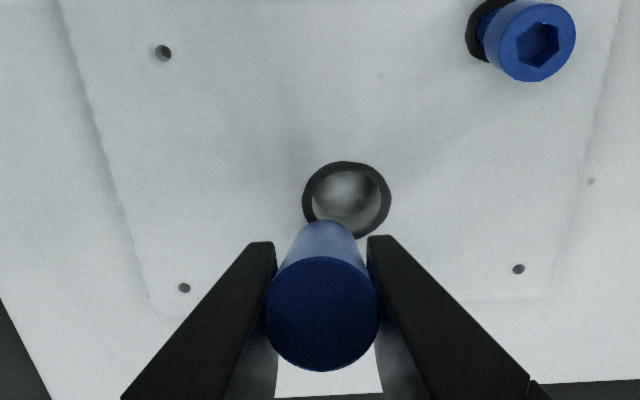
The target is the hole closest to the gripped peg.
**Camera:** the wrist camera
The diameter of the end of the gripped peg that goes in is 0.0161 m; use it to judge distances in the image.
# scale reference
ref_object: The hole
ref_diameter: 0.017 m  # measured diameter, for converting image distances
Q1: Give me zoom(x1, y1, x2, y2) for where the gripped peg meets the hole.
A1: zoom(140, 50, 490, 400)
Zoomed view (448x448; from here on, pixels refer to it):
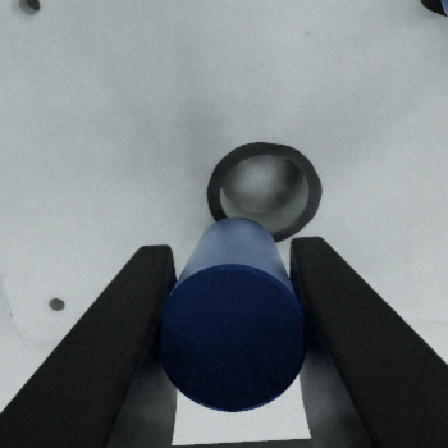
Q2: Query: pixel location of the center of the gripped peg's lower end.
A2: x=236, y=257
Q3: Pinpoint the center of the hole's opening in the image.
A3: x=264, y=195
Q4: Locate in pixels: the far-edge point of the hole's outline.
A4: x=267, y=233
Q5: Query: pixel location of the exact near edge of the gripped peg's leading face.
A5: x=232, y=216
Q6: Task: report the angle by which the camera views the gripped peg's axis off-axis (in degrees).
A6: 9.7
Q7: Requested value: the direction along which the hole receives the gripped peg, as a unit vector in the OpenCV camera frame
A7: [-0.02, -0.47, 0.88]
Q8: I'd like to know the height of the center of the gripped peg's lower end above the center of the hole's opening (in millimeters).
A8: 4.7
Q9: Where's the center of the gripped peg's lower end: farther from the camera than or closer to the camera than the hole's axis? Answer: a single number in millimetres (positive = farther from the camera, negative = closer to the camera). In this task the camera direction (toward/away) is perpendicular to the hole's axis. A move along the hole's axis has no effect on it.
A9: +10.5
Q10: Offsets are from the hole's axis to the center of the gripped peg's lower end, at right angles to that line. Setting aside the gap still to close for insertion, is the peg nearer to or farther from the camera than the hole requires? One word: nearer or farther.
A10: farther
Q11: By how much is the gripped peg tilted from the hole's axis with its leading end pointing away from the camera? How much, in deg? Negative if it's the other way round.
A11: +25.2
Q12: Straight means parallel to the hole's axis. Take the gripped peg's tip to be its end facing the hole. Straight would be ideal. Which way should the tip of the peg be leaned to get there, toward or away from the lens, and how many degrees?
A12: Toward the lens, 25.2°
